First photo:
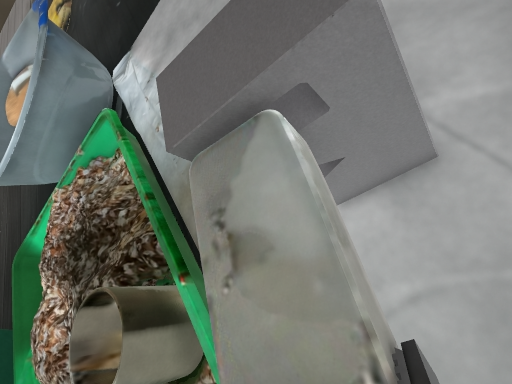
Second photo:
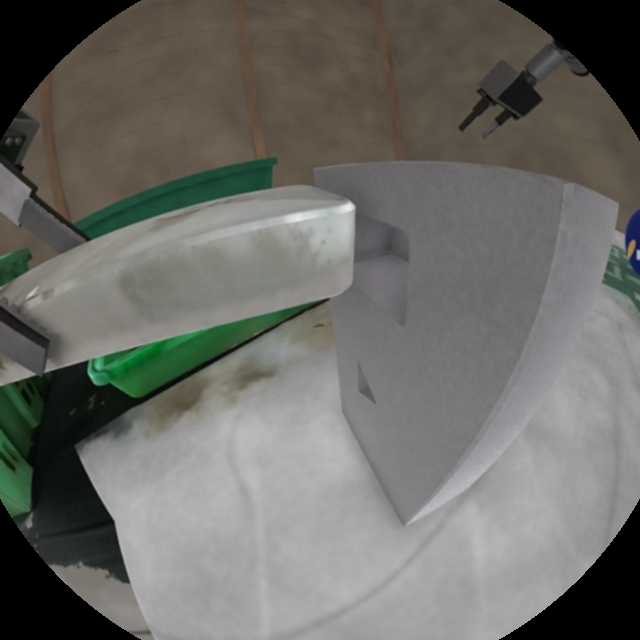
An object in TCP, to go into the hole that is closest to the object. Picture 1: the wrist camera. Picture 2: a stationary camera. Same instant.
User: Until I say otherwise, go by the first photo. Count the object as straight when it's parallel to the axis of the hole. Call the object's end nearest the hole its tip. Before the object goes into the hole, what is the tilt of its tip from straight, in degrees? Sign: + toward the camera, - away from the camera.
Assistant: -5°

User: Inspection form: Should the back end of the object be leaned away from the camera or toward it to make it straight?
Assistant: The back end should be leaned 5° away from the camera.

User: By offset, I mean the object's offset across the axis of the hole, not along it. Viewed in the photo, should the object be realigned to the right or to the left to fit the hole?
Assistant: Right

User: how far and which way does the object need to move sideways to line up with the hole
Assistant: 14 mm right

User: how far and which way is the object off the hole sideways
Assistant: 14 mm left

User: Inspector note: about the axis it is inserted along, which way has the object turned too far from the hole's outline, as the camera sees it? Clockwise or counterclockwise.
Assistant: clockwise
